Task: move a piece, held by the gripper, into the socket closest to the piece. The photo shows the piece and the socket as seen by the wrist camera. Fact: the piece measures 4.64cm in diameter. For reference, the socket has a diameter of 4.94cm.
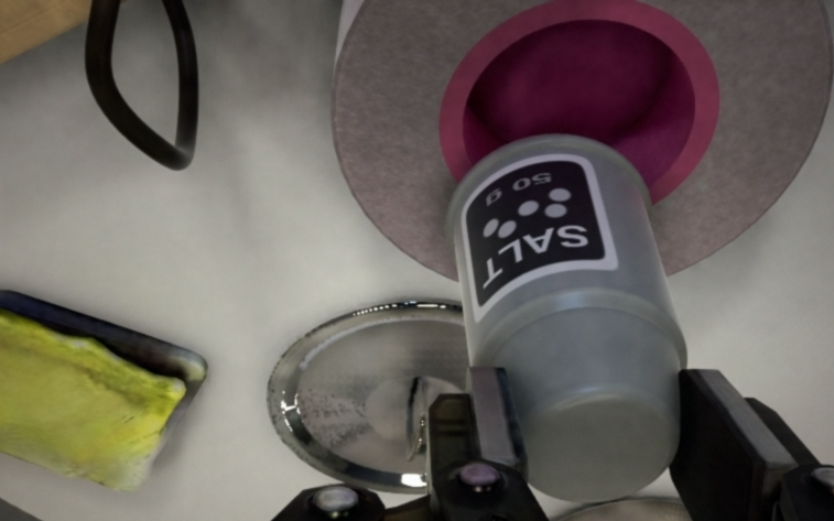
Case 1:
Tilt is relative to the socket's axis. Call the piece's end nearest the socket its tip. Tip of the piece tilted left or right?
Left
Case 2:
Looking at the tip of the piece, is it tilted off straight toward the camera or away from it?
Away
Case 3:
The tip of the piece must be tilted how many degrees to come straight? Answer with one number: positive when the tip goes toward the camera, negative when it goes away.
+6°
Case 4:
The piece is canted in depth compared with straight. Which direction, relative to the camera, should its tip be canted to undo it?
Toward the camera
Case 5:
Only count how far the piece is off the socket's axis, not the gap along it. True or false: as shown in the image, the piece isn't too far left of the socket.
False
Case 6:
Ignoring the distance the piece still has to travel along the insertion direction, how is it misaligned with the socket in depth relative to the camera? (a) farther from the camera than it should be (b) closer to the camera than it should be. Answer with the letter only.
a
